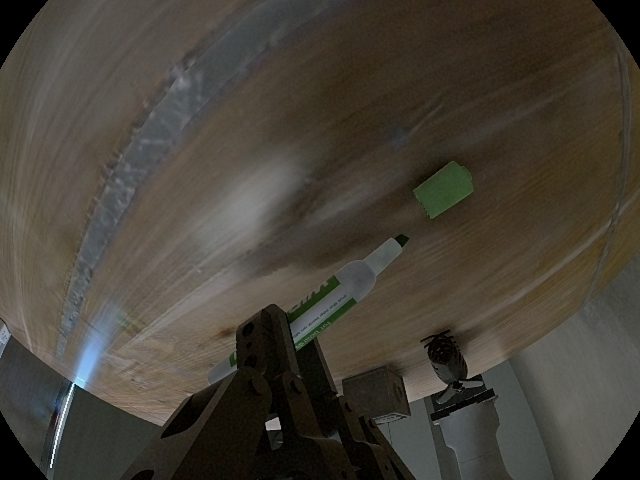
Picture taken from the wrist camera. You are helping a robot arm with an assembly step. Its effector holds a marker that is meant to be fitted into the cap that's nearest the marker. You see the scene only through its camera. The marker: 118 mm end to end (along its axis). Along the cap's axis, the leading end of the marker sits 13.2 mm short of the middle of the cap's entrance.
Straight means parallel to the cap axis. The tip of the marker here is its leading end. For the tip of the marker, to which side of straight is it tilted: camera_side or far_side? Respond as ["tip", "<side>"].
["tip", "far_side"]
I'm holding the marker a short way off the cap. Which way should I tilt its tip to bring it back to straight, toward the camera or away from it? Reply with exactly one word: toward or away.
toward
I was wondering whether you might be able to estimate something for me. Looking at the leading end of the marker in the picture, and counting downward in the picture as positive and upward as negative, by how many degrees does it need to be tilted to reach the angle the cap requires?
+8°
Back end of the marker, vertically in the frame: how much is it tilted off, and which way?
8°, down
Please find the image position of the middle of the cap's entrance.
x=422, y=205
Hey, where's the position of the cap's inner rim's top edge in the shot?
x=413, y=192
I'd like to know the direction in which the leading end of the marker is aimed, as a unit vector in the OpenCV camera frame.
[0.77, -0.64, 0.00]
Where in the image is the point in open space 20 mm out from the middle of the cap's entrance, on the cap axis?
x=387, y=229
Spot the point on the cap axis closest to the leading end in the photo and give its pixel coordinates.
x=399, y=221
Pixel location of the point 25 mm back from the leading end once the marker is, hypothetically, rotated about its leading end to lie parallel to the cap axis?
x=363, y=265
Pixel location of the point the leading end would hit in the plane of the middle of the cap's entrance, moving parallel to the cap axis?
x=432, y=219
